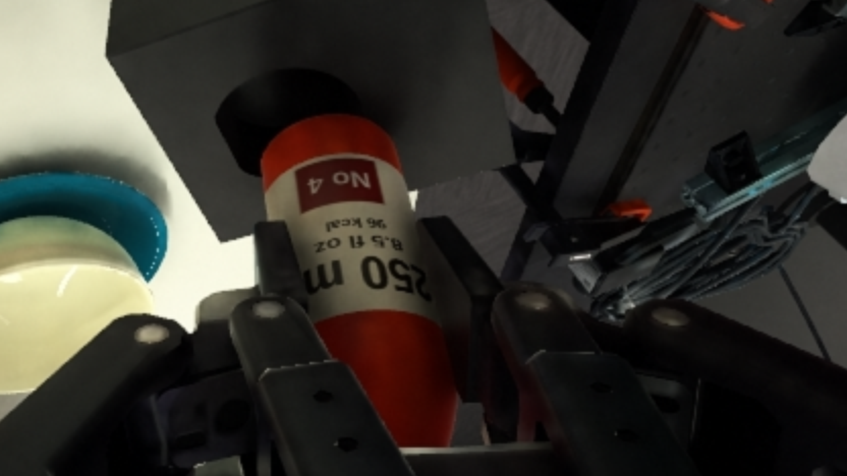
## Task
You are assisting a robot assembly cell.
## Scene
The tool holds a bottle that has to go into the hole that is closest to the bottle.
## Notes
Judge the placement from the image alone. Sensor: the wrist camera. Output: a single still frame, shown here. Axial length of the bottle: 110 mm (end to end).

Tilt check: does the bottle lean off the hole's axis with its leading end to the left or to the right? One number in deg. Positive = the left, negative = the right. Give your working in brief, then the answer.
Leading end at x=325, y=155
50 mm back along its center line: x=361, y=339
If it were straight, that would be at x=358, y=333
The difference has a component of 2.4 px to the right
At about 5.11 px/mm, that's 2.4 / 5.11 = 0.5 mm
Its rear end leans asin(0.5 / 50) = 1° that way, so its leading end points to the left
Answer: 1
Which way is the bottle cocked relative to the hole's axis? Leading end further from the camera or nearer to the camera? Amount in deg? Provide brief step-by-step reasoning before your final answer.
Leading end at x=325, y=155
50 mm back along its center line: x=361, y=339
If it were straight, that would be at x=358, y=333
The difference has a component of 7.1 px further from the camera
At about 2.77 px/mm, that's 7.1 / 2.77 = 2.6 mm
Its rear end leans asin(2.6 / 50) = 3° that way, so its leading end points nearer to the camera
Answer: 3° nearer
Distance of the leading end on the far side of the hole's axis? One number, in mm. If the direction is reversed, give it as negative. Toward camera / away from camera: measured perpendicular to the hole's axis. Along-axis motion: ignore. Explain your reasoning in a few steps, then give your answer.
Leading end at x=325, y=155, hole at x=288, y=127
Gap along the axis ≈ 3.1 mm
Pushed straight in, it lands at x=323, y=146
Its miss has a component of 24.5 px further from the camera
Scale that way ≈ 2.98 px/mm
Offset = 24.5 / 2.98 = 8.2 mm
Answer: 8.2
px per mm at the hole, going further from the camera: 3.1
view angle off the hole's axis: 43°
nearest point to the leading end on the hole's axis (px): x=289, y=136
